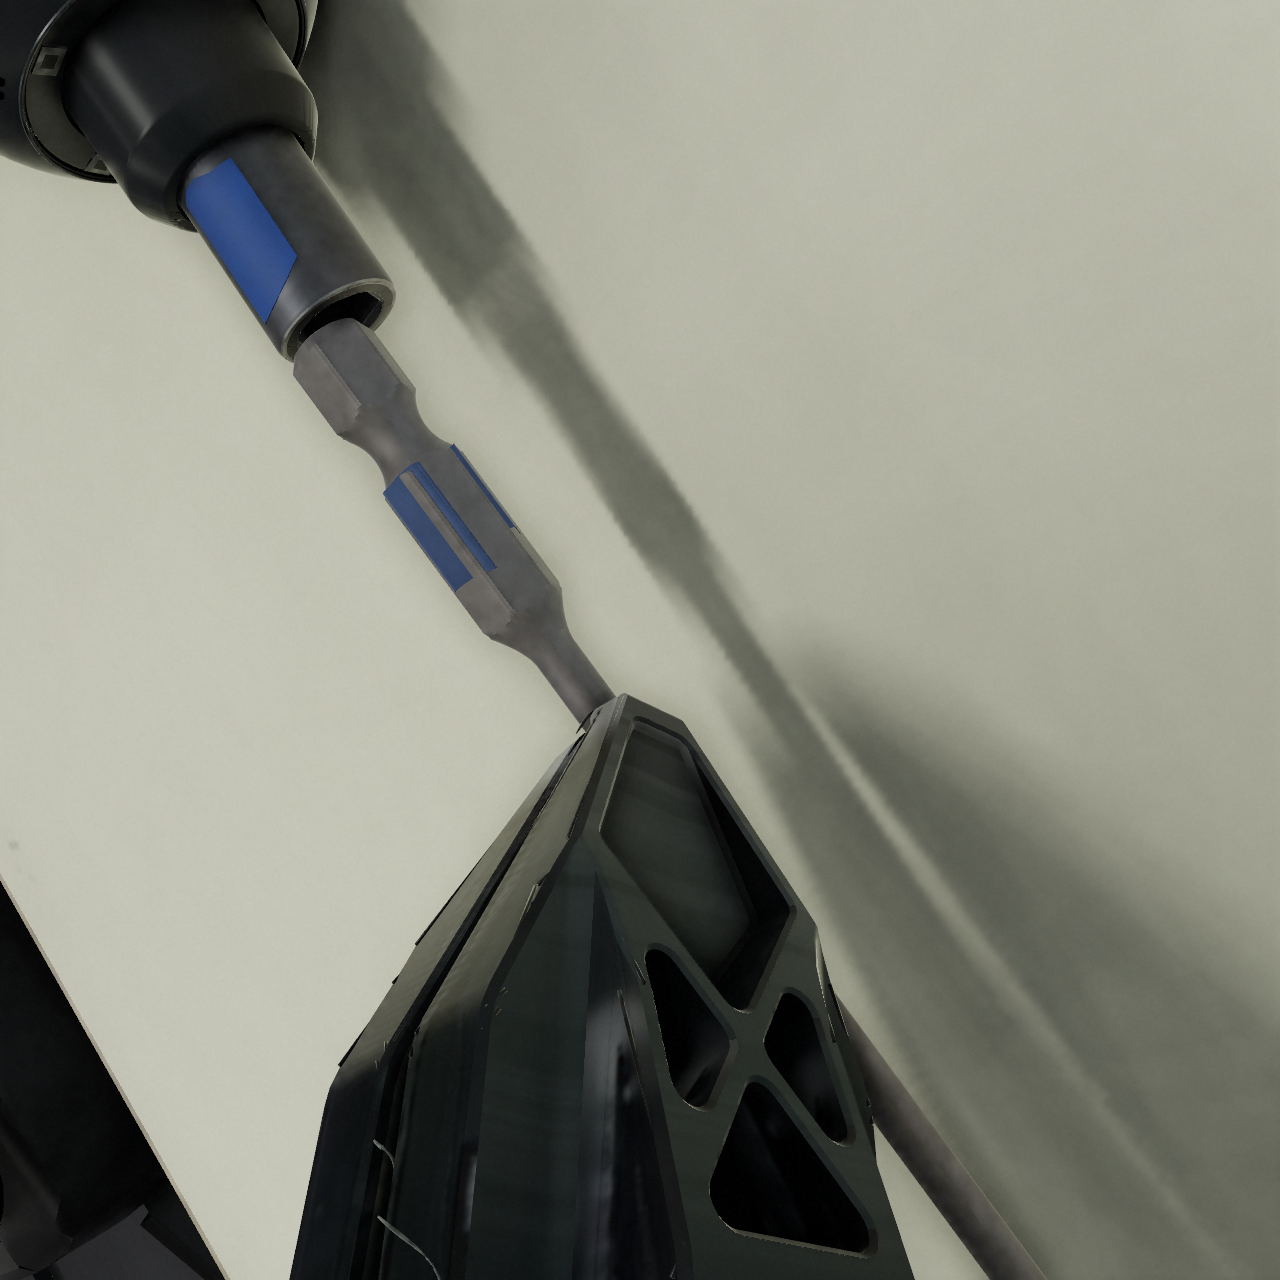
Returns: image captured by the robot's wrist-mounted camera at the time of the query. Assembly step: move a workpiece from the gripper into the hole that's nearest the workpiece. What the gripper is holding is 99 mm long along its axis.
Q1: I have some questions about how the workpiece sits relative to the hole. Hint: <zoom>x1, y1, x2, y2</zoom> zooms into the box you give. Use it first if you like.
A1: <zoom>150, 180, 690, 720</zoom>
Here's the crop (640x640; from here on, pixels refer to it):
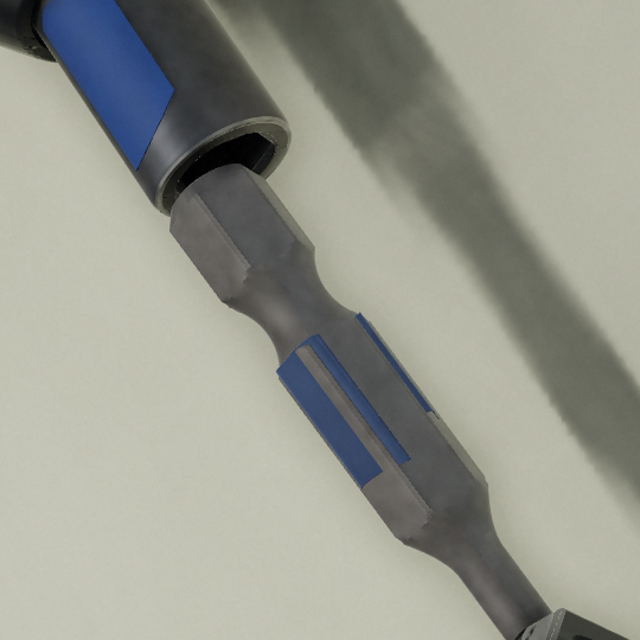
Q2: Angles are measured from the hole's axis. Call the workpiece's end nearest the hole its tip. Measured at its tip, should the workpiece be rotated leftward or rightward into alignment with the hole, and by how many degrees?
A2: Rightward, 2°
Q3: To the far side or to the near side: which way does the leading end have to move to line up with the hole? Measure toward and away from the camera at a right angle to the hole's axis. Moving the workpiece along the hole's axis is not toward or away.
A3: far side
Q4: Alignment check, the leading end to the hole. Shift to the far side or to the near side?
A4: far side
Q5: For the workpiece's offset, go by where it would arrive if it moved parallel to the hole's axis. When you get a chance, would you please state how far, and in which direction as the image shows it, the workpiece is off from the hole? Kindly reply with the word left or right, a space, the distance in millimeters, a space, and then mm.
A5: left 2 mm
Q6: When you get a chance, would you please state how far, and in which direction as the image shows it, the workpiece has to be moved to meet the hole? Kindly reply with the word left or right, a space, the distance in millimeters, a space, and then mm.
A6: right 2 mm
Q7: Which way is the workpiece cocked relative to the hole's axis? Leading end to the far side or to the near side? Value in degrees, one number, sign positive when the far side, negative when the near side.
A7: -3
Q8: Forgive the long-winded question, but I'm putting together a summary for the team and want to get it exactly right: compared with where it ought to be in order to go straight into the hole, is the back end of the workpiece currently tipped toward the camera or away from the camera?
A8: Away
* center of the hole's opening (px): (226, 170)
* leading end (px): (207, 190)
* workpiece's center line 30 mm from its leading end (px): (486, 568)
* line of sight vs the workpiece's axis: 69°
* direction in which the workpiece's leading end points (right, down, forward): [-0.60, -0.80, 0.02]
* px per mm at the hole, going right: 15.4
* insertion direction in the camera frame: [-0.56, -0.82, 0.08]
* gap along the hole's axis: 0.001 m
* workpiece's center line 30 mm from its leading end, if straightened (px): (468, 579)
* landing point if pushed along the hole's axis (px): (197, 176)
